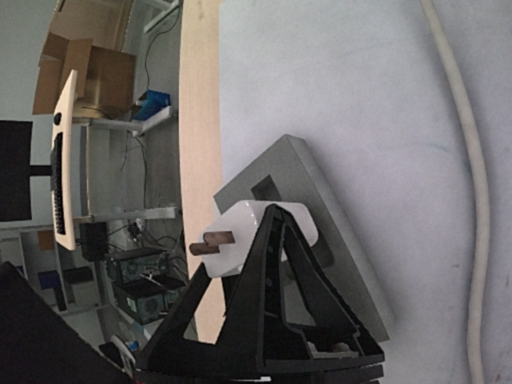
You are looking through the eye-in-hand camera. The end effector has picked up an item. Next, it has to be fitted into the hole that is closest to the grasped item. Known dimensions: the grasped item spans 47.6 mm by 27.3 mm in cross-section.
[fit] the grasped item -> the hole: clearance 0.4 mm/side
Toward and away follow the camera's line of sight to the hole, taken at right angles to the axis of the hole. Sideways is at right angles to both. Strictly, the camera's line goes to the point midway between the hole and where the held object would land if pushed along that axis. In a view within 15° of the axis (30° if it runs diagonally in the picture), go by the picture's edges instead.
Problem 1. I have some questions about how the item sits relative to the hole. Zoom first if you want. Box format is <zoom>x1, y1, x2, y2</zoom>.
<zoom>170, 120, 420, 370</zoom>
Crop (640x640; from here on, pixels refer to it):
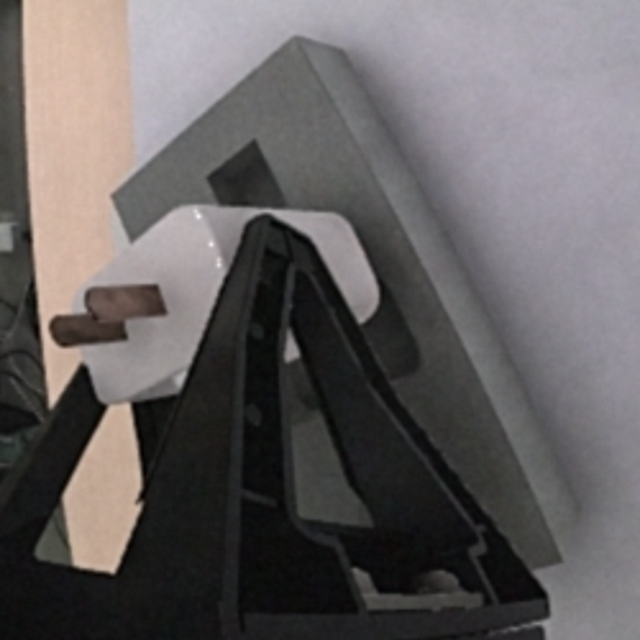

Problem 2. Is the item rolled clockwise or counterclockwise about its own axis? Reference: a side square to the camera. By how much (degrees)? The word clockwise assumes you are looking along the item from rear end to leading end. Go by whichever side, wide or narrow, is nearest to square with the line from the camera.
20 degrees counterclockwise

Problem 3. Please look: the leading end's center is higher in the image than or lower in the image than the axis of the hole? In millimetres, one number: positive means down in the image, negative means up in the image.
-16

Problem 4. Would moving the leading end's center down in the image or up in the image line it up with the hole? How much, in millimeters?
16 mm down

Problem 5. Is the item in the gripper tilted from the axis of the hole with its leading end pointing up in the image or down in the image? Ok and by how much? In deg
7 degrees down

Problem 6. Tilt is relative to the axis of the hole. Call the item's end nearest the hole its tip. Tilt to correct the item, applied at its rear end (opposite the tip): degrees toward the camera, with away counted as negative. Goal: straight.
2°

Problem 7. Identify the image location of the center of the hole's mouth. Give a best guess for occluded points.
(326, 355)

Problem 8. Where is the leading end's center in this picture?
(295, 298)

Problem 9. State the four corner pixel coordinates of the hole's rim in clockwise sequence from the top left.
(238, 341), (377, 264), (430, 370), (281, 433)

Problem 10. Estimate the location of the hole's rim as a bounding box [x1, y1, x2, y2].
[238, 264, 430, 433]

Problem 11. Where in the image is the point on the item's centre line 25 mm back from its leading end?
(226, 306)

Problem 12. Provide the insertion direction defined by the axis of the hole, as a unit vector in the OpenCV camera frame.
[0.62, -0.03, 0.78]

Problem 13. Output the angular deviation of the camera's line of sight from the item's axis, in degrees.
37

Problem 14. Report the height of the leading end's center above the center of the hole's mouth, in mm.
6

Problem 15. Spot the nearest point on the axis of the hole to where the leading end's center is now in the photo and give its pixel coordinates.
(315, 361)

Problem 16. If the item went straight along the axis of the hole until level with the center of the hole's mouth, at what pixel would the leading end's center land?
(307, 294)
